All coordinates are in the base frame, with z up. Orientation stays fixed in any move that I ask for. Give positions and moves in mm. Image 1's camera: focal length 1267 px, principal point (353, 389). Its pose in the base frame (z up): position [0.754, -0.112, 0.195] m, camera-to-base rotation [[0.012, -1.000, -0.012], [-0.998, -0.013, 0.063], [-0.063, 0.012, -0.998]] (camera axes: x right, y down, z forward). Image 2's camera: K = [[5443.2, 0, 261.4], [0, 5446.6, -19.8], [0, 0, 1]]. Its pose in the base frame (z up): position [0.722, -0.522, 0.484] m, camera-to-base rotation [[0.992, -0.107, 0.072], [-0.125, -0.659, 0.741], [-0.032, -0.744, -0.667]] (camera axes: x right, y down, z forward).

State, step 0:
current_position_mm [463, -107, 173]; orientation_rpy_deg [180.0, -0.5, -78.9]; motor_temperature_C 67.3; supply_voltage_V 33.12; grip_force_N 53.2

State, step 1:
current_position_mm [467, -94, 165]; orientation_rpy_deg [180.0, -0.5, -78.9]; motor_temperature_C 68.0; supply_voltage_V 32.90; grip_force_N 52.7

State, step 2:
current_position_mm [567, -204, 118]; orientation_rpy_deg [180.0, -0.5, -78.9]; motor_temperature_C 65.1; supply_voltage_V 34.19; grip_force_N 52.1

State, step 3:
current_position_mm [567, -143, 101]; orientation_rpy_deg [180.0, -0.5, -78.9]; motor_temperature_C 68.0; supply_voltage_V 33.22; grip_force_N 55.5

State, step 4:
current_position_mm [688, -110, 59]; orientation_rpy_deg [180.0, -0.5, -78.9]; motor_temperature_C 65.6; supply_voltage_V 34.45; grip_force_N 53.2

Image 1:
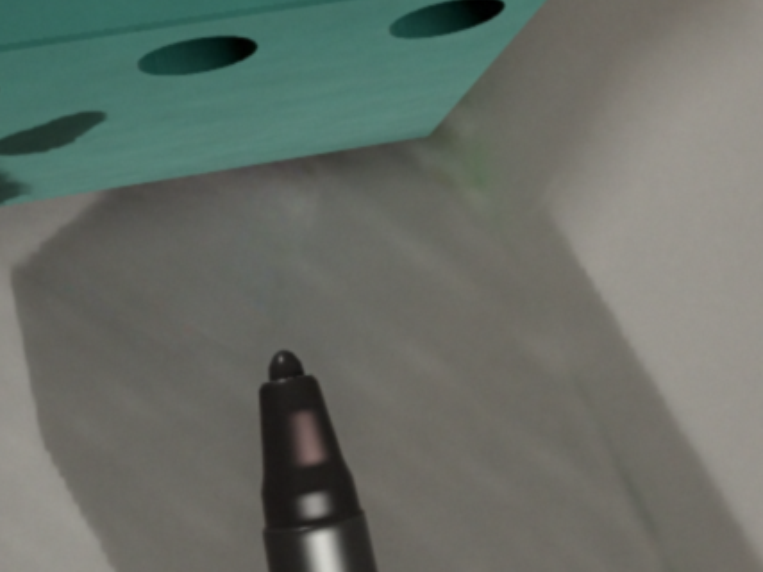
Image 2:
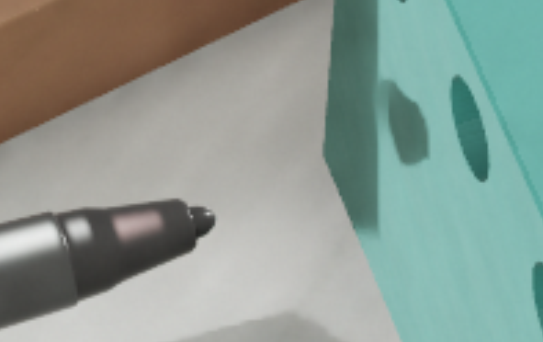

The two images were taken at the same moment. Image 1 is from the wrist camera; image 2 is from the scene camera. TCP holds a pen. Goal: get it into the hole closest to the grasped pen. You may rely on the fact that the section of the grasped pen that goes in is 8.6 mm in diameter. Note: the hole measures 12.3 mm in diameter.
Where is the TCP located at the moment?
[688, -110, 59]

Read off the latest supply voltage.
34.45 V

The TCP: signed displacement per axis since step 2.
[121, 94, -59]
